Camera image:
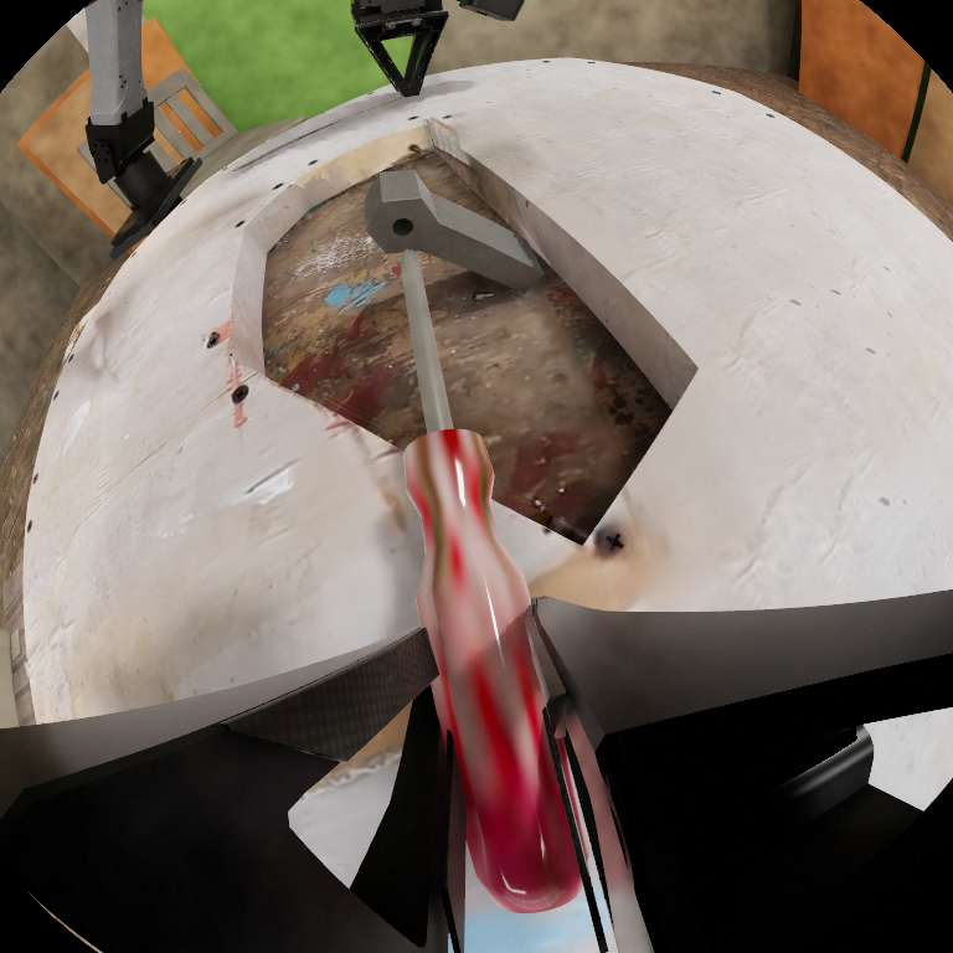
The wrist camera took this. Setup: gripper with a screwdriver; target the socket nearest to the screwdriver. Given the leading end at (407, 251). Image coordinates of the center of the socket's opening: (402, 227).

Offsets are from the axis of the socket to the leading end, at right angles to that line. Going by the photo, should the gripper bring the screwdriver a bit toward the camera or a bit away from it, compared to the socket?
A bit away from the camera, 2.6 mm.
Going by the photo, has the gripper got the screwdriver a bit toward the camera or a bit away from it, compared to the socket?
A bit toward the camera, 2.6 mm.
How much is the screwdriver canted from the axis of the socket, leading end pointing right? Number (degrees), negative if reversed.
0
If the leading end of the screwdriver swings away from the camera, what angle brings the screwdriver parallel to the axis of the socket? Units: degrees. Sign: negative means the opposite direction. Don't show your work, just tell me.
+1
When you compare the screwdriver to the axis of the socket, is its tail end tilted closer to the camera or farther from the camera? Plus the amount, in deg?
Farther, 1 degree
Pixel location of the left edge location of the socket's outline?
(392, 229)
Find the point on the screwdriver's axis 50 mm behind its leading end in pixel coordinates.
(428, 366)
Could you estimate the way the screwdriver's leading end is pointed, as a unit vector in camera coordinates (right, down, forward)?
[-0.20, -0.89, 0.40]
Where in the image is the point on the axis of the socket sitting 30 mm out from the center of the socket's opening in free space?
(410, 273)
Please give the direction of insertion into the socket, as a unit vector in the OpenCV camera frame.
[-0.20, -0.89, 0.41]
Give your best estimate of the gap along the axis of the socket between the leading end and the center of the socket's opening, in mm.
20.8 mm
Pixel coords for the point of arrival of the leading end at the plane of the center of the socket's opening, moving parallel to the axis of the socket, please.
(402, 221)
